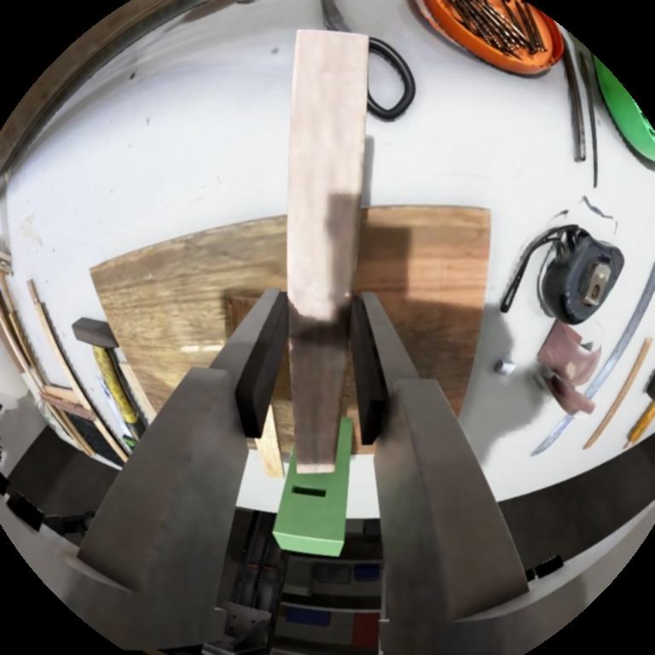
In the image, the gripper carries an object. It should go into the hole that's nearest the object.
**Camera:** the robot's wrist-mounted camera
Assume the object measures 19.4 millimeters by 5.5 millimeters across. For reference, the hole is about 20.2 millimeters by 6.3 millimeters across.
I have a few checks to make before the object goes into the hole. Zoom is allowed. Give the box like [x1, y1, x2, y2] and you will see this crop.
[220, 380, 390, 550]
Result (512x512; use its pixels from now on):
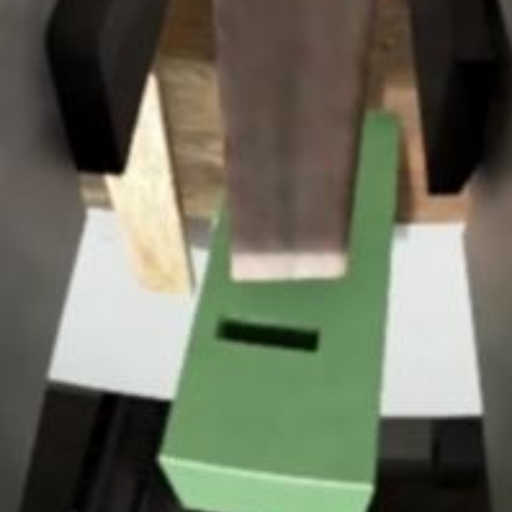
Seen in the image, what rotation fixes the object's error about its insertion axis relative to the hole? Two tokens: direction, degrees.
clockwise 11
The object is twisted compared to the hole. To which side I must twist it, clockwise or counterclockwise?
Clockwise
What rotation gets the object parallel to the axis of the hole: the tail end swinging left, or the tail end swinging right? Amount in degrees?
1 degree left
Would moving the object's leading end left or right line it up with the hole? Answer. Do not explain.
left
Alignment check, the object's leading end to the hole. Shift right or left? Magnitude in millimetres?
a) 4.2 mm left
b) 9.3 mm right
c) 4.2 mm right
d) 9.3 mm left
a
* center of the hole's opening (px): (267, 332)
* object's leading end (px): (288, 266)
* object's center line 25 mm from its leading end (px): (290, 185)
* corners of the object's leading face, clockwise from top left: (232, 255), (342, 251), (345, 276), (233, 281)
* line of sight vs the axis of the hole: 25 degrees
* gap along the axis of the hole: 24.4 mm
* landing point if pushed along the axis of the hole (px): (288, 324)
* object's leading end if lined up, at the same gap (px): (264, 275)
